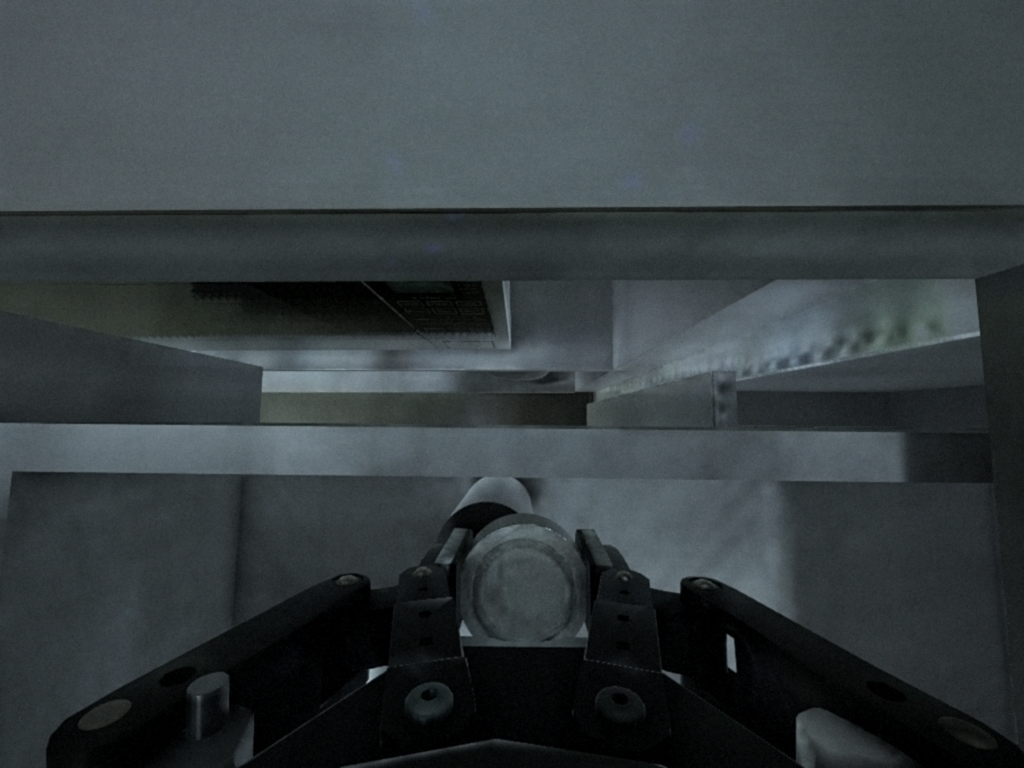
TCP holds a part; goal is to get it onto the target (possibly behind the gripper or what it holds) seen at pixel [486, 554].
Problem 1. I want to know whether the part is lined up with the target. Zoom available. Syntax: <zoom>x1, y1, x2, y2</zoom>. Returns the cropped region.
<zoom>370, 430, 670, 730</zoom>
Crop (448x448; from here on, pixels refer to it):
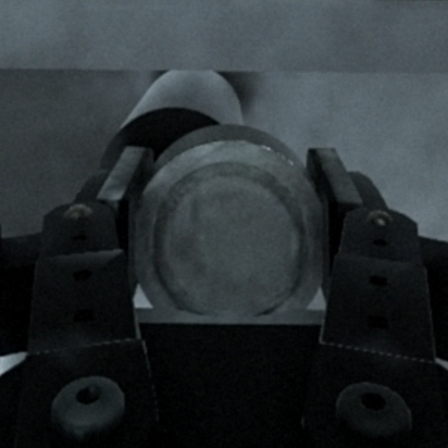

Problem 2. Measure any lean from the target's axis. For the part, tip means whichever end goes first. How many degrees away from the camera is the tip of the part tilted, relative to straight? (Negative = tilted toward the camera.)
-3°

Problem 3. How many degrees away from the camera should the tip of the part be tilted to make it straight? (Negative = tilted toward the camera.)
3°

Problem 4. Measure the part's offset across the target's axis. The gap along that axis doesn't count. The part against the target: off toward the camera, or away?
toward the camera

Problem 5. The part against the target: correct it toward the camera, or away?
away

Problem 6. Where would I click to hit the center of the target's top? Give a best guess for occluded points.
(173, 185)

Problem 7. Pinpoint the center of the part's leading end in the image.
(228, 216)

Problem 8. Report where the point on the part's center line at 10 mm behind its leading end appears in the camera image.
(229, 236)

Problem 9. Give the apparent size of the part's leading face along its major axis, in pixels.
185

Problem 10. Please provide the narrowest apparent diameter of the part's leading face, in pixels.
180

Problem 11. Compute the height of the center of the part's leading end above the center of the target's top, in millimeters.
24.2

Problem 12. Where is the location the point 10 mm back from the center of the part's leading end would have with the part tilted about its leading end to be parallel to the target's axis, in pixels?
(229, 233)

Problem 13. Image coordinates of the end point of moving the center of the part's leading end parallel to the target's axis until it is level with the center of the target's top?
(228, 182)
